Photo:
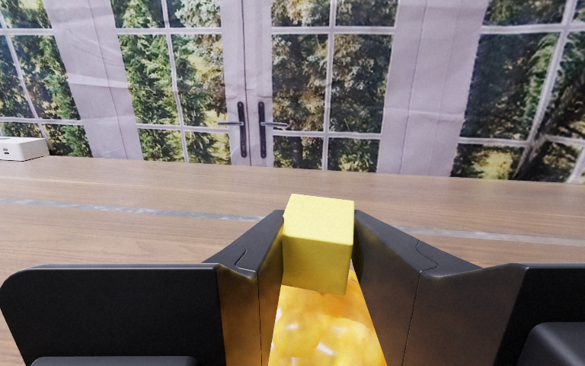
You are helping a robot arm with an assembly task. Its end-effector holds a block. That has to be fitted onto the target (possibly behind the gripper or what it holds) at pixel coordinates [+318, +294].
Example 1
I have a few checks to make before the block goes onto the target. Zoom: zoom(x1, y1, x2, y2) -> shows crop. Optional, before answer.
zoom(240, 200, 380, 340)
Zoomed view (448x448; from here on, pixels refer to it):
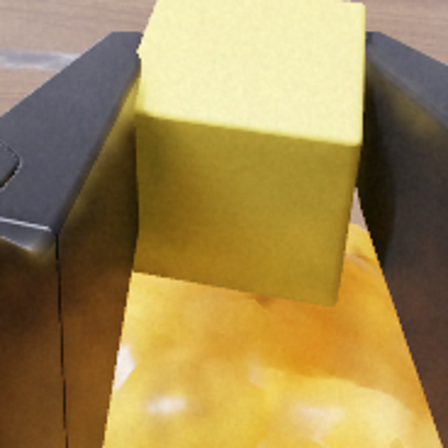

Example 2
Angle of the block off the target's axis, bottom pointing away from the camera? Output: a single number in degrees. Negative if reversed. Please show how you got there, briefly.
If it were straight, the block would be seen about 54° from end-on
It's seen about 44° from end-on
Its back end leans 54 - 44 = 10° toward the camera, so its bottom points away from the camera
Answer: 10

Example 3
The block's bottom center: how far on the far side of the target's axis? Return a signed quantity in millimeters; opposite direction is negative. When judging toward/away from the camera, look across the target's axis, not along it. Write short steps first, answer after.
Bottom at (240, 210), target at (250, 301)
Gap along the axis ≈ 11.3 mm
Pushed straight on, it lands at (237, 284)
Its miss has a component of 16.1 px away from the camera
Scale that way ≈ 5.5 px/mm
Offset = 16.1 / 5.5 = 2.9 mm
Answer: 2.9

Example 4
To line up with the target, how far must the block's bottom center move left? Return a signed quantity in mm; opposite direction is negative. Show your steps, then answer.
Bottom at (240, 210), target at (250, 301)
Gap along the axis ≈ 11.3 mm
Pushed straight on, it lands at (237, 284)
Its miss has a component of 13.8 px left
Scale that way ≈ 7.98 px/mm
Offset = 13.8 / 7.98 = 1.7 mm
Answer: -1.7

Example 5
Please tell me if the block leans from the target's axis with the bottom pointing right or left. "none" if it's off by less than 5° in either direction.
none

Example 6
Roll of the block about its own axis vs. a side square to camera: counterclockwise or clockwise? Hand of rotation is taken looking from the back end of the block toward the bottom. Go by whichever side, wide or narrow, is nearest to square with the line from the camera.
Clockwise

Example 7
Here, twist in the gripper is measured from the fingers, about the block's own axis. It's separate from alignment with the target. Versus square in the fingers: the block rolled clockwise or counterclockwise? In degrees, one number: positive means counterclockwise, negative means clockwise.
-12
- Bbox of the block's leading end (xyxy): [118, 129, 345, 311]
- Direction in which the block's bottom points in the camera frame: [-0.01, 0.86, 0.50]
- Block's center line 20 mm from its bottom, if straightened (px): (246, 64)
